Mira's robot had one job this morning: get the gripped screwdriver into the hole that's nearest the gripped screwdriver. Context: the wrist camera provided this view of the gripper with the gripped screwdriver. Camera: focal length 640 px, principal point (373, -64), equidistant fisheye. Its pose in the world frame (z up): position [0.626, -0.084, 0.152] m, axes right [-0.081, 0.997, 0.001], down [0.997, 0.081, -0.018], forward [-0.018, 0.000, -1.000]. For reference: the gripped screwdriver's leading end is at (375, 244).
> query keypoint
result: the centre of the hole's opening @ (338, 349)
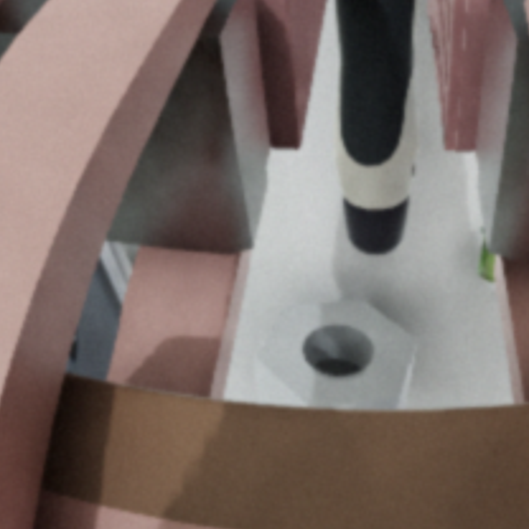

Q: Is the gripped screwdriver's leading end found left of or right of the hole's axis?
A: right

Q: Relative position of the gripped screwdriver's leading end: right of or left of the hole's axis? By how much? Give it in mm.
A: right, 5.8 mm

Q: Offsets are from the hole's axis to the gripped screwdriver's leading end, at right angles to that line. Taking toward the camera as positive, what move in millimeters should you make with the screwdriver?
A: 8.2 mm

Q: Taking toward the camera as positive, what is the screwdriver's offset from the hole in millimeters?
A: -8.2 mm

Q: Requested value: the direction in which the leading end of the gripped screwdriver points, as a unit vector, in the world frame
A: [0.97, 0.07, -0.25]

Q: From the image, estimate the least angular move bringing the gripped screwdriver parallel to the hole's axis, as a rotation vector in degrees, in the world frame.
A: [-1, -1, -4]

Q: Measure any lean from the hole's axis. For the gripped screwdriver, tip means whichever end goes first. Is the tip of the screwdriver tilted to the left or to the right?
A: The tip is tilted to the right.

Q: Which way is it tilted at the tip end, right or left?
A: right

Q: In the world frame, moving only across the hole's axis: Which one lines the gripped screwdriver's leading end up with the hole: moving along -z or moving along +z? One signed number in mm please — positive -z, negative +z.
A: -7.8

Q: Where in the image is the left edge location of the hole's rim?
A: (301, 345)

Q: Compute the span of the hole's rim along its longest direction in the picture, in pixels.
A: 71 px

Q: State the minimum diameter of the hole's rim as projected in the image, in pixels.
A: 52 px

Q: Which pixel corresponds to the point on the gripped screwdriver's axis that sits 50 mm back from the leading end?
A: (377, 25)

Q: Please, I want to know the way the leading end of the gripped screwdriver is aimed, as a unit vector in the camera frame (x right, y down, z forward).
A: [-0.01, 0.97, 0.23]

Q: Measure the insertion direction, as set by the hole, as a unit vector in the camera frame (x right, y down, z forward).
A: [-0.08, 0.97, 0.21]

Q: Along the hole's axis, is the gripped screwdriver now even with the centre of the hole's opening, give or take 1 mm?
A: no

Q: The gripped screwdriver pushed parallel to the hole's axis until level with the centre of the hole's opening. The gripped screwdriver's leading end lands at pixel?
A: (366, 326)

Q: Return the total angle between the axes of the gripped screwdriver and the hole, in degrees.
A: 4.4 deg
